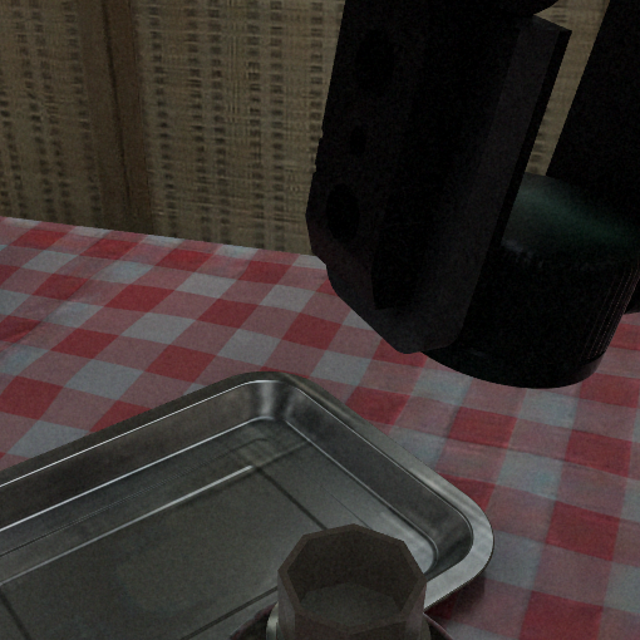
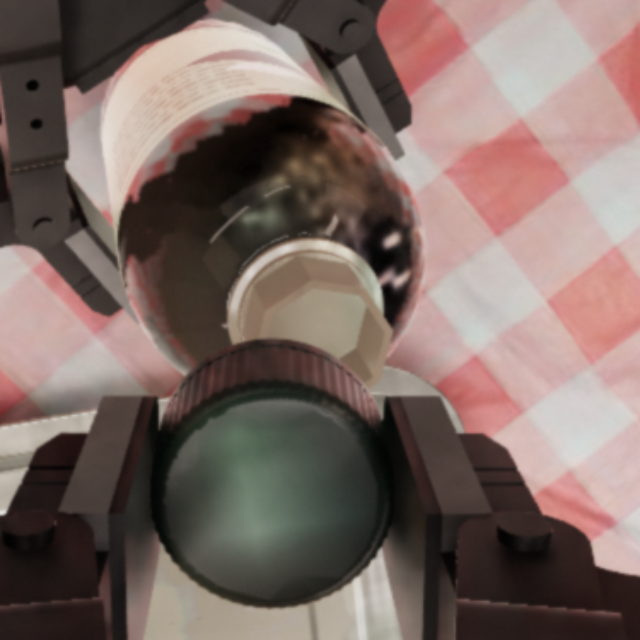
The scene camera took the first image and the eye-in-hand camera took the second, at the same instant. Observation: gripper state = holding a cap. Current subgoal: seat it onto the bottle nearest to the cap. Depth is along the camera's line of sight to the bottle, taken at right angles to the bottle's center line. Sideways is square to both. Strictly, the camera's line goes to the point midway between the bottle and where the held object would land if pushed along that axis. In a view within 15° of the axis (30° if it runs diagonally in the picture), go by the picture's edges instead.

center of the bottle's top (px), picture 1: (351, 575)
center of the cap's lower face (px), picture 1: (491, 326)
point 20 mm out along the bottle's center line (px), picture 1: (356, 483)
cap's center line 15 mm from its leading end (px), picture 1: (527, 224)
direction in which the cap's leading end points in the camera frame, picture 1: [-0.15, 0.79, 0.59]
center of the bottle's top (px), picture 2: (323, 347)
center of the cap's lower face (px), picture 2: (271, 445)
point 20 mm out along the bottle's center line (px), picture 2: (350, 396)
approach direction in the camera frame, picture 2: [-0.15, -0.29, 0.94]
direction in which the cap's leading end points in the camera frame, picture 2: [0.01, -0.22, 0.98]
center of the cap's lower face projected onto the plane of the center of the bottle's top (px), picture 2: (226, 319)
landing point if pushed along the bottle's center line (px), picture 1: (454, 561)

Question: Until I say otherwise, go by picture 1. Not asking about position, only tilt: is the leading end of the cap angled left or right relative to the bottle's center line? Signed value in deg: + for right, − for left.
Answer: -10

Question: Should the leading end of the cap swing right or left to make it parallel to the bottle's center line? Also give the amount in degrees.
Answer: right, 10°

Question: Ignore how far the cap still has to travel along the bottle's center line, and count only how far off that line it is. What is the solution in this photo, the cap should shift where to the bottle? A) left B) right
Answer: A

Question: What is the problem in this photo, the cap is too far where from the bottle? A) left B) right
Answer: B

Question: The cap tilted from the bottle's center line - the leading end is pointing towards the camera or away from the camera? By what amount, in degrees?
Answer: towards, 2°

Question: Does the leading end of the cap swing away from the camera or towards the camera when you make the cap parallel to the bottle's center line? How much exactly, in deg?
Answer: away, 2°

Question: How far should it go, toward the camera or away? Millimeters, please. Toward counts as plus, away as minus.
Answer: +6.2 mm

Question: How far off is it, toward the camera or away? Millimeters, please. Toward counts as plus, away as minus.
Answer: -6.2 mm
